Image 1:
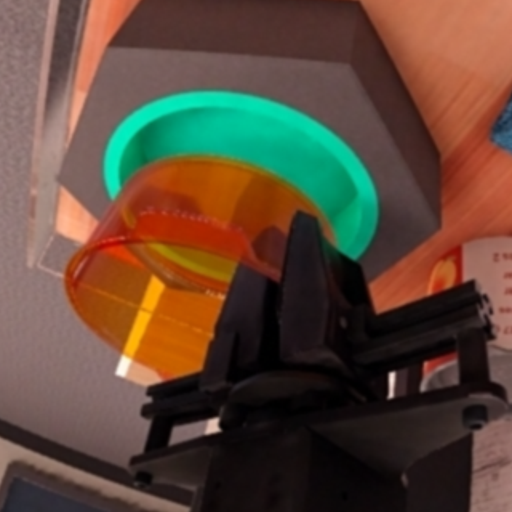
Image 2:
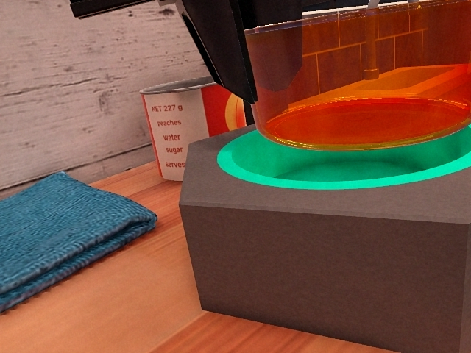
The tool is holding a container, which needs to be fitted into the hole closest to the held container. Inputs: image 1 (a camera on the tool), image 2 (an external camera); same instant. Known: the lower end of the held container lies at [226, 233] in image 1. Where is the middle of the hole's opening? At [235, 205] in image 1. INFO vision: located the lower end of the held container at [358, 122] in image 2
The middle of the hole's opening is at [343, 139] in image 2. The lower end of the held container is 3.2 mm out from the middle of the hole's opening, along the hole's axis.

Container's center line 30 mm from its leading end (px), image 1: [202, 304]
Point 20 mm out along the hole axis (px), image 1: [221, 252]
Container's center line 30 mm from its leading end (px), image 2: [355, 40]
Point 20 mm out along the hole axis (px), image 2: [340, 84]
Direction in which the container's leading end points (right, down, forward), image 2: [0.14, 0.93, 0.35]
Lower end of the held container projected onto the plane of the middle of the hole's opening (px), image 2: [358, 130]
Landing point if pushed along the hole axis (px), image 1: [228, 226]

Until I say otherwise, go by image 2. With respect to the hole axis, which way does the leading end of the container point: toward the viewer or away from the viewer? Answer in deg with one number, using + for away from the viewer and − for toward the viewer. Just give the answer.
+1

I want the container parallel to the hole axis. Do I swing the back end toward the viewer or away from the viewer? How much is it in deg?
Away, 1°

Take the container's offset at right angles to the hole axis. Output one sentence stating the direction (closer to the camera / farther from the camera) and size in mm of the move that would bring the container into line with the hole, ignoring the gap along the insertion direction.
Move it 10.9 mm closer to the camera.

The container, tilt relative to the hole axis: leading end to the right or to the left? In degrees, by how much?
Left, 1°

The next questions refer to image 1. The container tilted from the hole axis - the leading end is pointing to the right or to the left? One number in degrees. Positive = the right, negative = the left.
+1

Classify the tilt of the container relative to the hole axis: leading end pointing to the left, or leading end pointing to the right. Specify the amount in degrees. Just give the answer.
Right, 1°
